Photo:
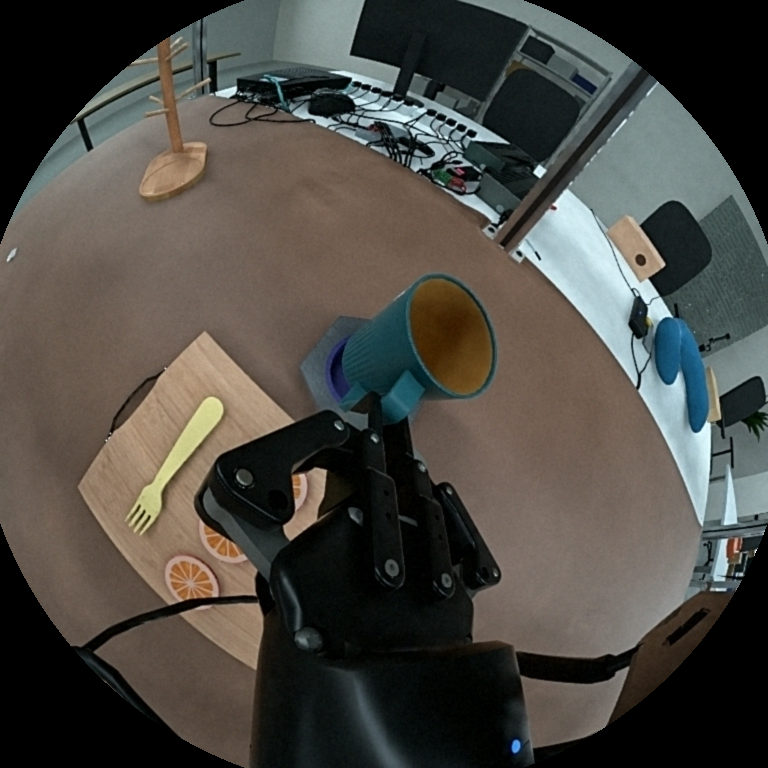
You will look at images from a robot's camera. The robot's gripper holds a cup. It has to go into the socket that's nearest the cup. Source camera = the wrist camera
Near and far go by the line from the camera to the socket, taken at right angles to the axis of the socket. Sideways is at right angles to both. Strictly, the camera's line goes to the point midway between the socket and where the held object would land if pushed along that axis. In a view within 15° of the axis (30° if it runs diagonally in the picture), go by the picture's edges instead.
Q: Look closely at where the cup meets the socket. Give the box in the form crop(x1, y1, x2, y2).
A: crop(270, 270, 460, 460)
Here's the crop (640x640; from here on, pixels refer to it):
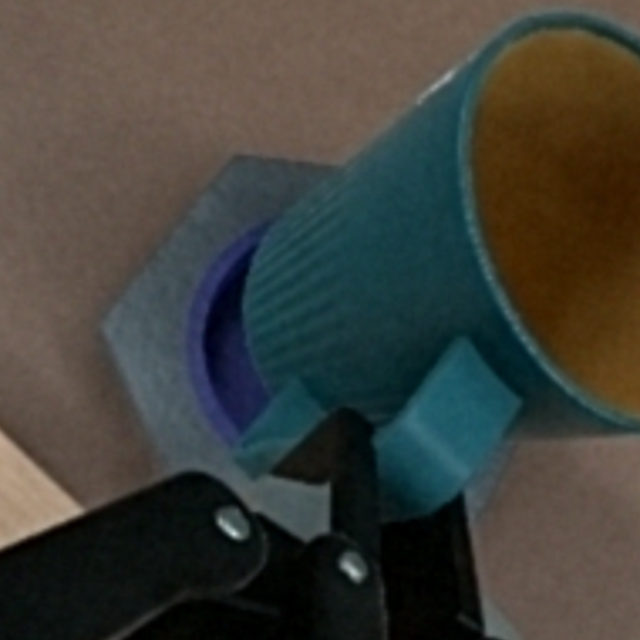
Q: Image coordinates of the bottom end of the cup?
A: (361,322)
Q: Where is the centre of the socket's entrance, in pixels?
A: (339,345)
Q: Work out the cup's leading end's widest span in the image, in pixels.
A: 259
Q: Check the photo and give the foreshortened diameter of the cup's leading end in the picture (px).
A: 216
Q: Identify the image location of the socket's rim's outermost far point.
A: (401,244)
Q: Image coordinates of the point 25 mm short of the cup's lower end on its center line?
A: (414,300)
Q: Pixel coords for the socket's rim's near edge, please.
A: (271,459)
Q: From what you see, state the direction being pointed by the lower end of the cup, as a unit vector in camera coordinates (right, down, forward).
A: [-0.53, 0.16, 0.83]
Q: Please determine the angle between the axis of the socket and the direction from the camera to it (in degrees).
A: 23
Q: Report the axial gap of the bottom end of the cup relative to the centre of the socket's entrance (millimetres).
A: 14
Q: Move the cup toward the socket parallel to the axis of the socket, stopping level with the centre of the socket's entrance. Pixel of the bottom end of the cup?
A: (349,340)
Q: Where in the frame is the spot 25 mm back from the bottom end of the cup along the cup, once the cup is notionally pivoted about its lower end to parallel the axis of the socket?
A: (384,285)
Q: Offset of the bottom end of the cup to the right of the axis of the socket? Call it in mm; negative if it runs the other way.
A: 2
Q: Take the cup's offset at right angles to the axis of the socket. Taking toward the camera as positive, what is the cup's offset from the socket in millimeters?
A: -3 mm
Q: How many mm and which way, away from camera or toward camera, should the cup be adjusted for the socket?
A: 3 mm toward the camera.
